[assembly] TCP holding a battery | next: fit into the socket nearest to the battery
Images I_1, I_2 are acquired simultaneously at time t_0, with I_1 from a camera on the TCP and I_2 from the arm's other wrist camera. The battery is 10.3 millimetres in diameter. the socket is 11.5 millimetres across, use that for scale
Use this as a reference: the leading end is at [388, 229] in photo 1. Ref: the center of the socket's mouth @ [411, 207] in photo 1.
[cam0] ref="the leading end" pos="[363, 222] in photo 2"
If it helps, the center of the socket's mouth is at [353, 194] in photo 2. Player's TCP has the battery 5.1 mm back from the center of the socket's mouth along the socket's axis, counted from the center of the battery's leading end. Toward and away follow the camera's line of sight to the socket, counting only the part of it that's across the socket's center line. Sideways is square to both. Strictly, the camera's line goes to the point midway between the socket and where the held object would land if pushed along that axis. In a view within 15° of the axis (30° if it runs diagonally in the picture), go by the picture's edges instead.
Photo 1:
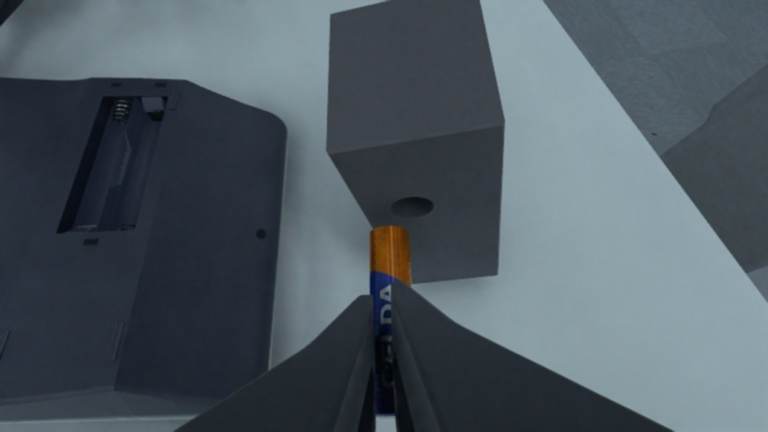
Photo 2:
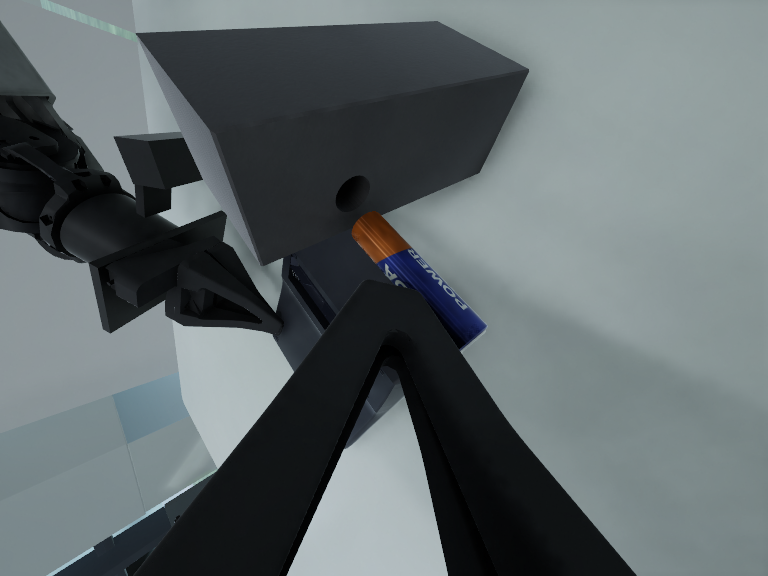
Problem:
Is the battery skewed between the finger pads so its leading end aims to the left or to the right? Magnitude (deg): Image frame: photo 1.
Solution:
0°
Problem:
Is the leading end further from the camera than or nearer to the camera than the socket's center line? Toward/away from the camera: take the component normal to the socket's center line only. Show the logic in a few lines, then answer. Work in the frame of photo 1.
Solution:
Photo 1: leading end at [388, 229], socket at [411, 207]
Photo 2: leading end at [363, 222], socket at [353, 194]
Let g be the gap along the axis, d the offset away from photo 1's camera, and s the offset to the right in photo 1
s ≈ -6.4 mm
In photo 1 it looks 5.2 mm out along the axis: 0.89 g + 0.46 d + 0.02 s = 5.2
In photo 2 it looks -3.6 mm across the axis (right is positive): 0.69 d + 0.73 s = -3.6
Solving: g = 5.2 mm, d = 1.6 mm
Final answer: Further
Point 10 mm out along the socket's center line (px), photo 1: [414, 242]
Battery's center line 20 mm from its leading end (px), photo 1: [391, 305]
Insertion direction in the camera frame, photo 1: [-0.04, -0.89, 0.45]
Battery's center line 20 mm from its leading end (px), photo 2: [407, 270]
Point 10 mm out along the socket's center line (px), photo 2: [374, 216]
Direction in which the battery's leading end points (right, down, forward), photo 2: [-0.61, -0.71, 0.35]
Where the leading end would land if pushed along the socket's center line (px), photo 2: [353, 212]
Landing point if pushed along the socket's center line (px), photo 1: [388, 211]
